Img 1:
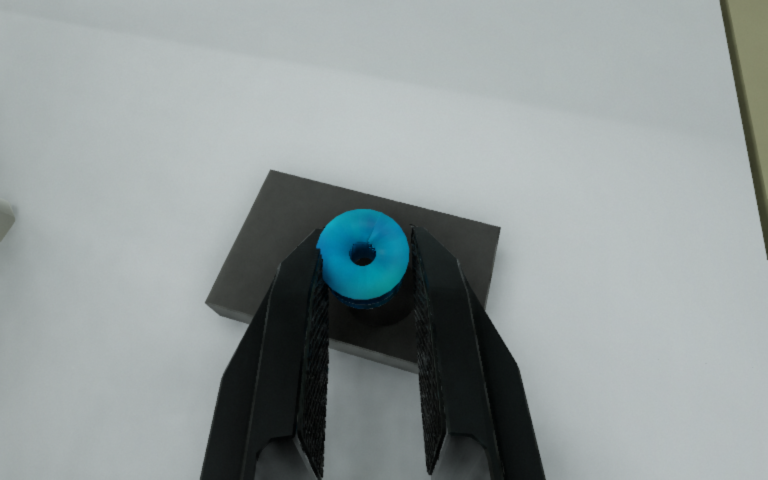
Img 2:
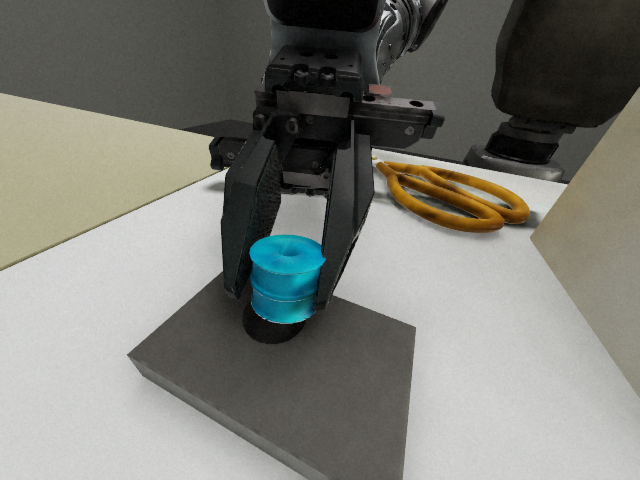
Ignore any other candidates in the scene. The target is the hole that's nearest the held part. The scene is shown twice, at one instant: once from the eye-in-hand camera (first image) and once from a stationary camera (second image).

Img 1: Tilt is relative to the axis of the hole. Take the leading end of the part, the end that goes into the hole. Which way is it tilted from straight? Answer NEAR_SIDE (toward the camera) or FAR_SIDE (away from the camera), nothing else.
FAR_SIDE
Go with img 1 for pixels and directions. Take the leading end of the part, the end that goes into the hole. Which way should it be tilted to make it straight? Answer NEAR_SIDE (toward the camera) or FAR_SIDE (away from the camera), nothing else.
NEAR_SIDE
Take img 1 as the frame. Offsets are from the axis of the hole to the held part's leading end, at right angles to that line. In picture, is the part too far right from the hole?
No
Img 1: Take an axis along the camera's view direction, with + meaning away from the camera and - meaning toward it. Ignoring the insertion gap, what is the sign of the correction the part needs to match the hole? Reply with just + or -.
-
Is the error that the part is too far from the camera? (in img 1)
Yes
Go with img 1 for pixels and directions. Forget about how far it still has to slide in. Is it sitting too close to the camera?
No
